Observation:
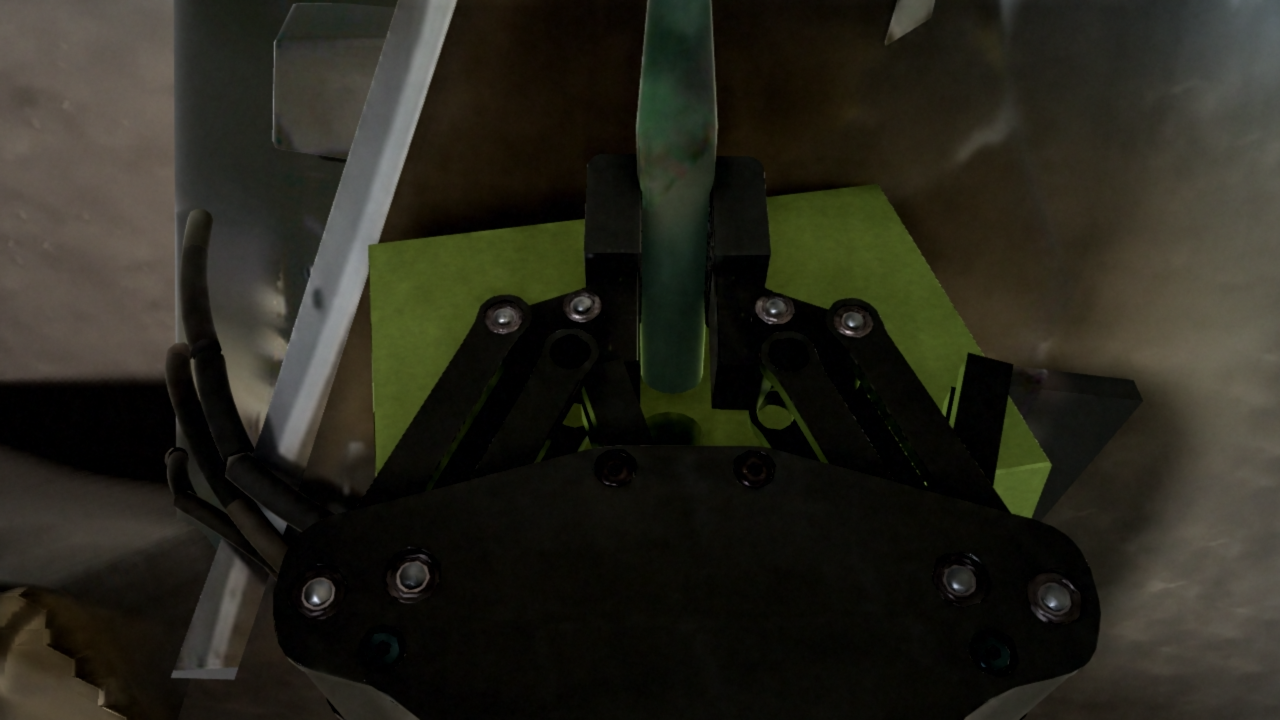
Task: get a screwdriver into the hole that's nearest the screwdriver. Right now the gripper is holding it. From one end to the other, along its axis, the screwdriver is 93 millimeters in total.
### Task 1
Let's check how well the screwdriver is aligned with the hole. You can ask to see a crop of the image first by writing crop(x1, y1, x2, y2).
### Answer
crop(500, 190, 850, 540)
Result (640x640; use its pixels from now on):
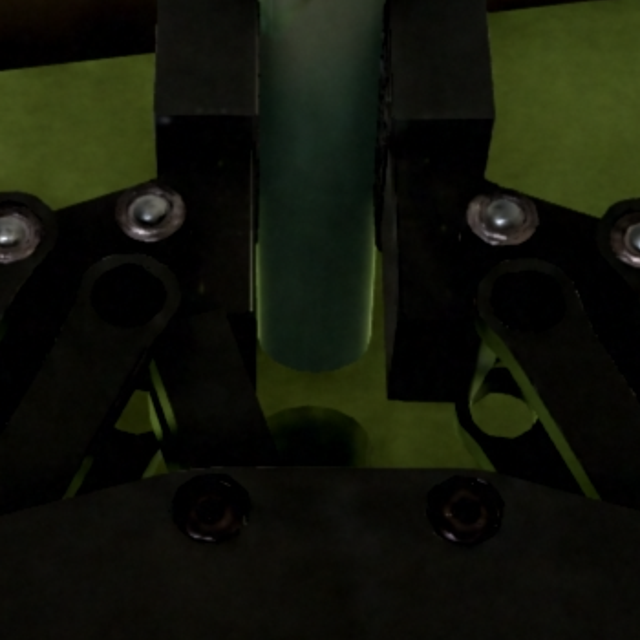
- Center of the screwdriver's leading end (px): (313, 344)
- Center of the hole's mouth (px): (310, 449)
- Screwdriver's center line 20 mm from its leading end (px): (318, 158)
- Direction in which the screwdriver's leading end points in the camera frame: [0.00, 0.78, 0.62]
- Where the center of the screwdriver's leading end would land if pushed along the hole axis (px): (311, 444)
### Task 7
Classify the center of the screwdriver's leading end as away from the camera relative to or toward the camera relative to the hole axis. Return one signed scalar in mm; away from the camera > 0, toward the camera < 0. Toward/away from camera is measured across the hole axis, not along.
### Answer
0.7
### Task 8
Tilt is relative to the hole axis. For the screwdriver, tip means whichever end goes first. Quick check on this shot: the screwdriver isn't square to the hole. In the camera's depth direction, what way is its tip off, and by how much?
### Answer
Toward the camera, 5°
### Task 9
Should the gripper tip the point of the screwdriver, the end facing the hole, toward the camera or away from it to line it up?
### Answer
Away from it
